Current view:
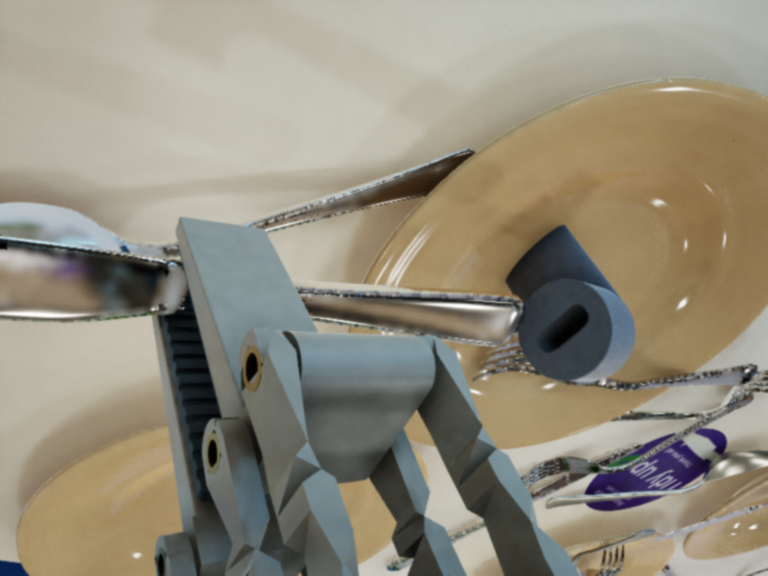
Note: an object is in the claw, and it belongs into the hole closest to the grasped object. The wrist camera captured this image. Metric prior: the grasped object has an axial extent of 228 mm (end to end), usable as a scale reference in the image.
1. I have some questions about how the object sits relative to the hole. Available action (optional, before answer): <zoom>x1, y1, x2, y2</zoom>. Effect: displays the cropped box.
<zoom>280, 190, 640, 550</zoom>
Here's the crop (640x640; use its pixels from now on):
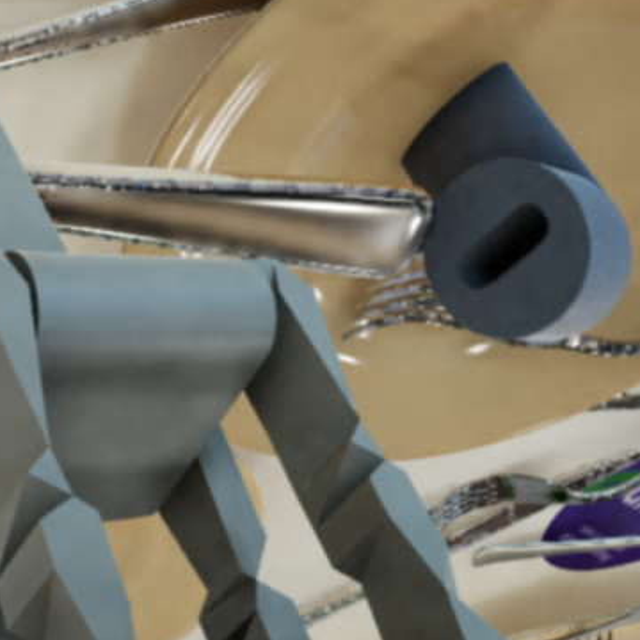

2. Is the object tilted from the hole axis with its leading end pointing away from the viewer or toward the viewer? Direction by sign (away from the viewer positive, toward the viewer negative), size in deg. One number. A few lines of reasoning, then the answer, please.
If it were straight, the object would be seen about 31° from end-on
It's seen about 43° from end-on
Its tail end leans 43 - 31 = 12° away from the viewer, so its leading end points toward the viewer
Answer: -12

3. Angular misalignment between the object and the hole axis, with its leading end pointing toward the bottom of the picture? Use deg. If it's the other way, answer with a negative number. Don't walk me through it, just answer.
-2

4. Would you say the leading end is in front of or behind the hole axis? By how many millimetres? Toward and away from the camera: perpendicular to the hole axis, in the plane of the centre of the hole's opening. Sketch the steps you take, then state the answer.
Leading end at (424, 235), hole at (501, 247)
Gap along the axis ≈ 28.1 mm
Pushed straight in, it lands at (494, 246)
Its miss has a component of 7.5 px away from the viewer
Scale that way ≈ 4.51 px/mm
Offset = 7.5 / 4.51 = 1.7 mm
Answer: Behind, 1.7 mm

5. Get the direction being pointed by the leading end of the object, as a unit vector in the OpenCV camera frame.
[0.82, 0.11, 0.56]

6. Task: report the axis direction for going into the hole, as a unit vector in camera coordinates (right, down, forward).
[0.69, 0.12, 0.72]
